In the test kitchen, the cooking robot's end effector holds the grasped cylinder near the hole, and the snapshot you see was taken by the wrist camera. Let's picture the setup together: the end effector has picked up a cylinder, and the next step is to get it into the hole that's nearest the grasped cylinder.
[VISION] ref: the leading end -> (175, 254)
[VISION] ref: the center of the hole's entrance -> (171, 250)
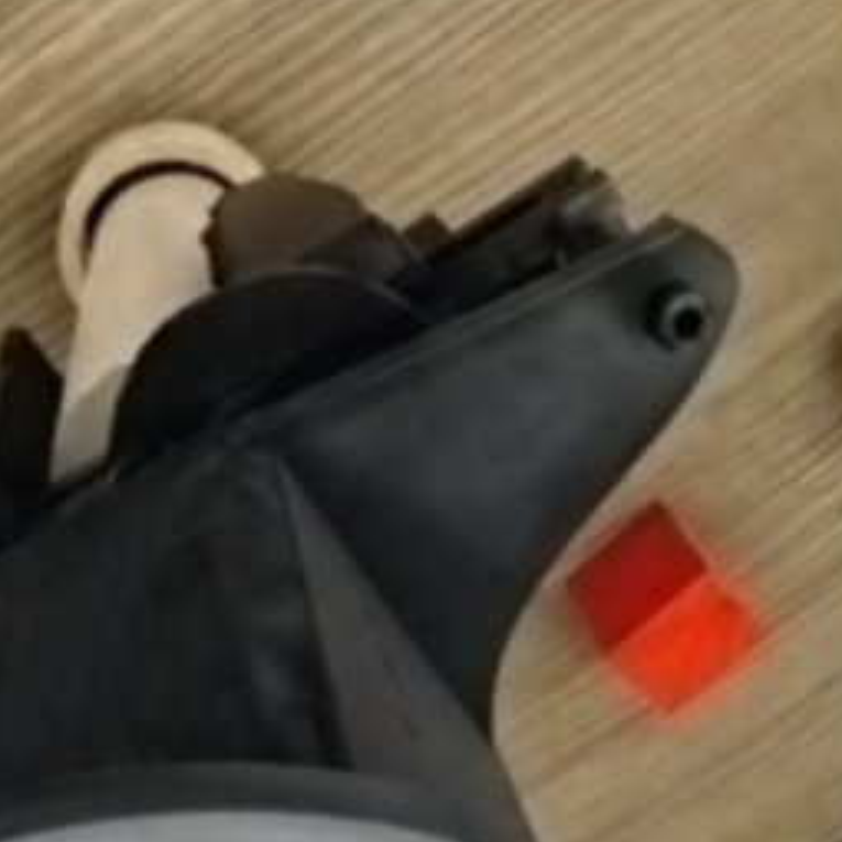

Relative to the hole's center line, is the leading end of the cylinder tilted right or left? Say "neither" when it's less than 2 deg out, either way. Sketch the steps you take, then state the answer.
Leading end at (175, 254)
20 mm back along its center line: (177, 286)
If it were straight, that would be at (176, 293)
The difference has a component of 1.1 px right
At about 6.24 px/mm, that's 1.1 / 6.24 = 0.2 mm
Its back end leans asin(0.2 / 20) = 1° that way, so its leading end points left
Final answer: neither

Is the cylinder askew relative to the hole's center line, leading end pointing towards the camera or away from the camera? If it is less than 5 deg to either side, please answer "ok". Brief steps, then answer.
If it were straight, the cylinder would be seen about 18° from end-on
It's seen about 15° from end-on
Its back end leans 18 - 15 = 3° towards the camera, so its leading end points away from the camera
Final answer: ok
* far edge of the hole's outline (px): (173, 335)
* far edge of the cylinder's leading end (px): (176, 331)
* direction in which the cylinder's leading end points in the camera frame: [-0.08, -0.27, 0.96]
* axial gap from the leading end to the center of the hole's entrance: 1.8 mm
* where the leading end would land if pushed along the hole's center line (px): (175, 250)
